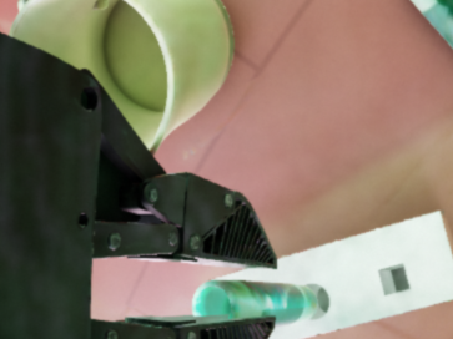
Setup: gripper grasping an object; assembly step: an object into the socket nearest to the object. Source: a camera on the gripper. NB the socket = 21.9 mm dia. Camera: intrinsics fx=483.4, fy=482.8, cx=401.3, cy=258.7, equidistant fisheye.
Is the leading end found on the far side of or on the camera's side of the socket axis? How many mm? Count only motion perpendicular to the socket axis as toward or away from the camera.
3.9 mm to the camera's side
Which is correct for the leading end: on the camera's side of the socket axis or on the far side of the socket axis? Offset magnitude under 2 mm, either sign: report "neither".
camera's side
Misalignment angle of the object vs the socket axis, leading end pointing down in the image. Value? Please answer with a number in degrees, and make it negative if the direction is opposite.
2.6
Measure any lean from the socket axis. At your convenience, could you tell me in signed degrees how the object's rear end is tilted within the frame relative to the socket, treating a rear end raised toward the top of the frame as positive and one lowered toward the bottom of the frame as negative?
+2.6°
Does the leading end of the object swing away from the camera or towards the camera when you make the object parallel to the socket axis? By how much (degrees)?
0.8° towards
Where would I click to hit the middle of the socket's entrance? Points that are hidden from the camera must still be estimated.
[312, 301]
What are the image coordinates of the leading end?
[301, 303]
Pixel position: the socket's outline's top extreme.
[309, 283]
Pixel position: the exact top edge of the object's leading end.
[298, 285]
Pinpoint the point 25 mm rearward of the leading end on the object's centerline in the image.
[283, 304]
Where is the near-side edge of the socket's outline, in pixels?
[329, 298]
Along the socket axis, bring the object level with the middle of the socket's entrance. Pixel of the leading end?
[318, 300]
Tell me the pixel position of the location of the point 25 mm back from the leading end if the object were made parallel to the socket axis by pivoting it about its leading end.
[283, 306]
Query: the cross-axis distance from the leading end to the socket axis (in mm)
3.9
